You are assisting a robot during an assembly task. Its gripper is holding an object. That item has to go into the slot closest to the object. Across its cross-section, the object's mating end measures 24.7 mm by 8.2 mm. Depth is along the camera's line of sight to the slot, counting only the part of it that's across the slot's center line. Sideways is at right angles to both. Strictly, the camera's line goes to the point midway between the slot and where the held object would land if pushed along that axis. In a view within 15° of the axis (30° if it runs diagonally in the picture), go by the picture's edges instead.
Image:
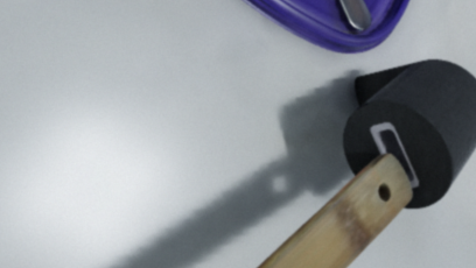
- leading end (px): x=400, y=171
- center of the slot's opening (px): x=394, y=156
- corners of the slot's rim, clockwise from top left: x=373, y=132, x=392, y=128, x=415, y=180, x=396, y=183
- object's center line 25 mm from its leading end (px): x=370, y=200
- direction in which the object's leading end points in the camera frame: [0.62, -0.35, 0.70]
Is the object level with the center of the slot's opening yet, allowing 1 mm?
yes
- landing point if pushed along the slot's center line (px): x=400, y=171
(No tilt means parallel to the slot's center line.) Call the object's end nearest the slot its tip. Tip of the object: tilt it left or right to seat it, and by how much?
Left by 3.6°
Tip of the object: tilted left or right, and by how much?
Right by 3.6°
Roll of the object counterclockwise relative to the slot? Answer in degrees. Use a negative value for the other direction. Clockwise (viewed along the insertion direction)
4.5
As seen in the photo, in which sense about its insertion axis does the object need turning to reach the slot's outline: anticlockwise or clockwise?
clockwise
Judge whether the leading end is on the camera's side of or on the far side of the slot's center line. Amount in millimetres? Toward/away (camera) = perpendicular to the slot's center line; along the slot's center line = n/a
4 mm to the far side
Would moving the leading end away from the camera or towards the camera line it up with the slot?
towards
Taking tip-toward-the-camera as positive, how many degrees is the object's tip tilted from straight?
5.9 degrees
